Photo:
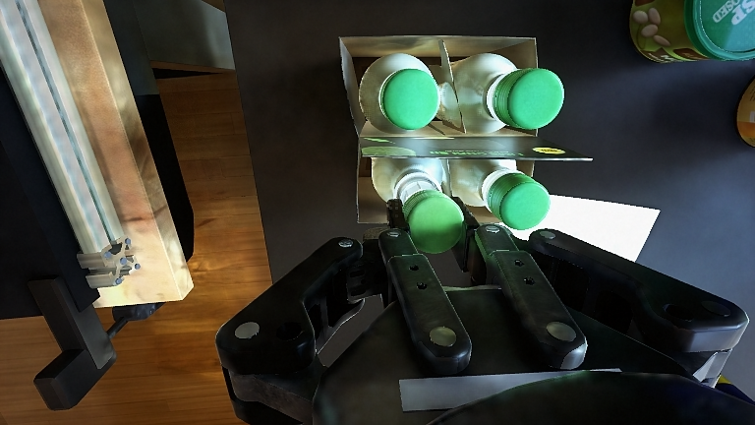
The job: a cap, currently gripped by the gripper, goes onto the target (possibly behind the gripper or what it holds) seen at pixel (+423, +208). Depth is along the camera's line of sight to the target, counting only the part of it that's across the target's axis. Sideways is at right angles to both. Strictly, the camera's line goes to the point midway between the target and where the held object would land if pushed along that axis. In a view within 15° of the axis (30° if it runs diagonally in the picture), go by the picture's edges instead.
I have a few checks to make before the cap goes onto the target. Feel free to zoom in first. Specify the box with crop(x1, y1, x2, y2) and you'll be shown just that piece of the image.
crop(370, 170, 470, 270)
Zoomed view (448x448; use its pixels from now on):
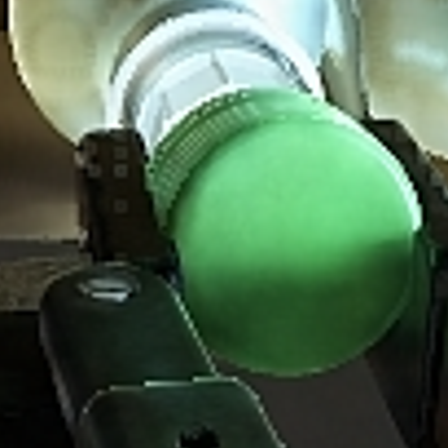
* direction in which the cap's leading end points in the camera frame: [-0.04, -0.20, 0.98]

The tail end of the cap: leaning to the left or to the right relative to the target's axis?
right

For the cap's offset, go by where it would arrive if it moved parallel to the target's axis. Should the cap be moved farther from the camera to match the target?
No

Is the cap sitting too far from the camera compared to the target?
Yes

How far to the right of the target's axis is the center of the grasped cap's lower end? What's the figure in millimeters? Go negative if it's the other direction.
0.2
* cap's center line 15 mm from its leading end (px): [289, 244]
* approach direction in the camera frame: [-0.03, -0.35, 0.94]

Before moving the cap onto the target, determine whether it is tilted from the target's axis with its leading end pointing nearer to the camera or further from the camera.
further
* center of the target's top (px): [240, 173]
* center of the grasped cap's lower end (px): [259, 210]
